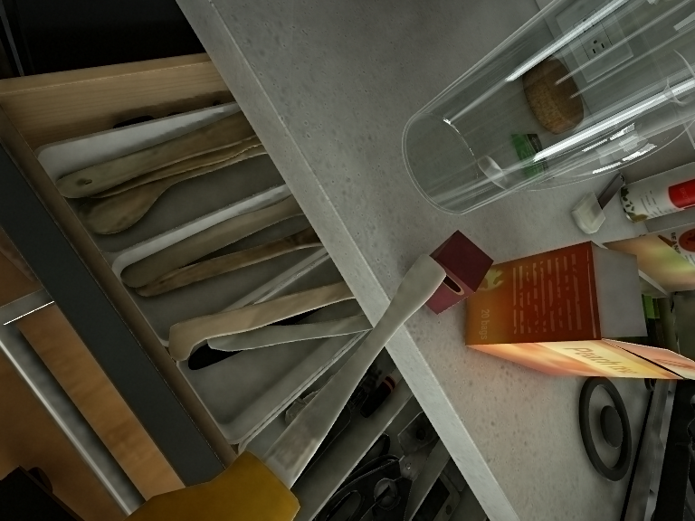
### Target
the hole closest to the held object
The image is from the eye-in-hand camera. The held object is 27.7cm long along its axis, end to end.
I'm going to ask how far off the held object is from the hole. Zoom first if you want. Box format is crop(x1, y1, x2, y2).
crop(350, 190, 530, 370)
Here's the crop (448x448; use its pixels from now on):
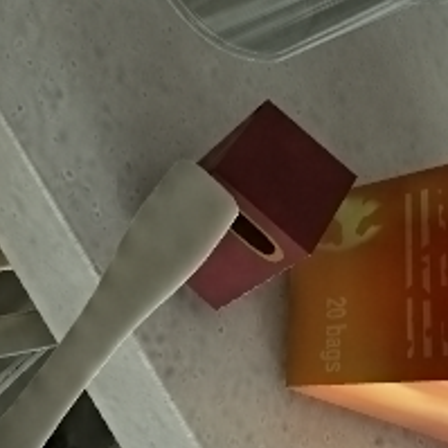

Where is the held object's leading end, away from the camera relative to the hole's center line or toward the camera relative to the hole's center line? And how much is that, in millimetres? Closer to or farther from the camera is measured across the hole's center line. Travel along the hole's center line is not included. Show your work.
Leading end at (210,183), hole at (241,225)
Gap along the axis ≈ 5.8 mm
Pushed straight in, it lands at (219,170)
Its miss has a component of 33.3 px toward the camera
Scale that way ≈ 2.4 px/mm
Offset = 33.3 / 2.4 = 13.9 mm
Answer: 13.9 mm toward

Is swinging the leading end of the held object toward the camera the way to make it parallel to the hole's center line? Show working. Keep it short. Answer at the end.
Leading end at (210,183)
50 mm back along its center line: (128,293)
If it were straight, that would be at (119,302)
The difference has a component of 11.8 px toward the camera
At about 2.29 px/mm, that's 11.8 / 2.29 = 5.2 mm
Its tail end leans asin(5.2 / 50) = 6° that way, so its leading end points away from the camera
Answer: Yes

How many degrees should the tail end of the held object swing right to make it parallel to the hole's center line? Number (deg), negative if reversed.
-1
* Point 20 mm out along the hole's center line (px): (211,270)
